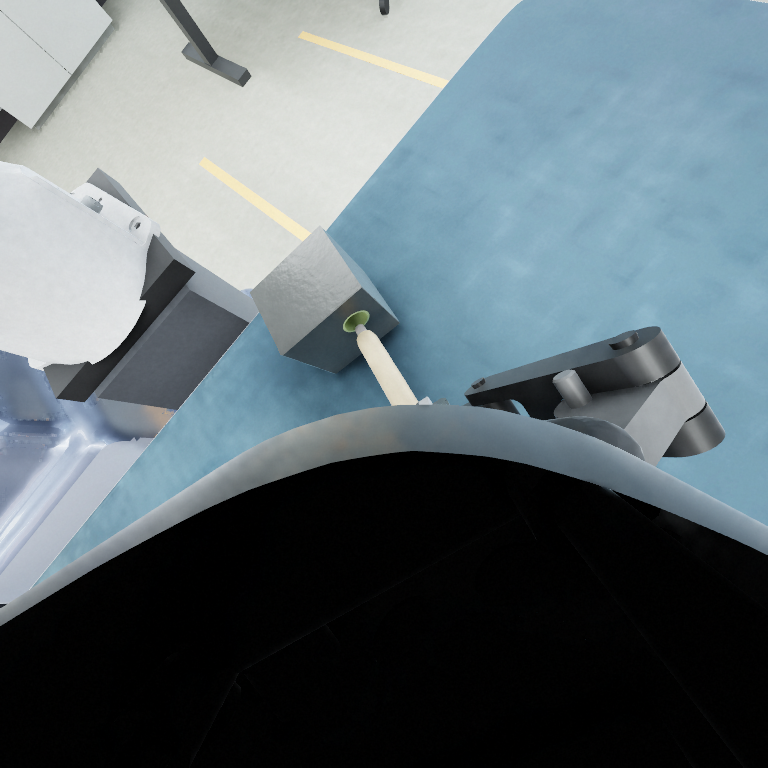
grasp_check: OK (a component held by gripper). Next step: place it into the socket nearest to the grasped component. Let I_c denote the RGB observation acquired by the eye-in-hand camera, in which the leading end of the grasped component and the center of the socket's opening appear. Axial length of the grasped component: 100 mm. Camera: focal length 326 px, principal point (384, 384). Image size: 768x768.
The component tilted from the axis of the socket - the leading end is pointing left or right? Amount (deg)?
right, 1 degree

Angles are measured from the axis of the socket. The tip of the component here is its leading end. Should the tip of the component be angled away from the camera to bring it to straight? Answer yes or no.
no

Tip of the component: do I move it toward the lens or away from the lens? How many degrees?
Toward the lens, 5°

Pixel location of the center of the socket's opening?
(356, 321)

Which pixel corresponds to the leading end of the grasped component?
(358, 326)

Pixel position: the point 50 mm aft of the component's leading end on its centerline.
(398, 393)

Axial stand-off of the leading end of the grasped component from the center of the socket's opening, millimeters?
3 mm

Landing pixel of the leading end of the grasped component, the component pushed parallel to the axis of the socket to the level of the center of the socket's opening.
(356, 323)
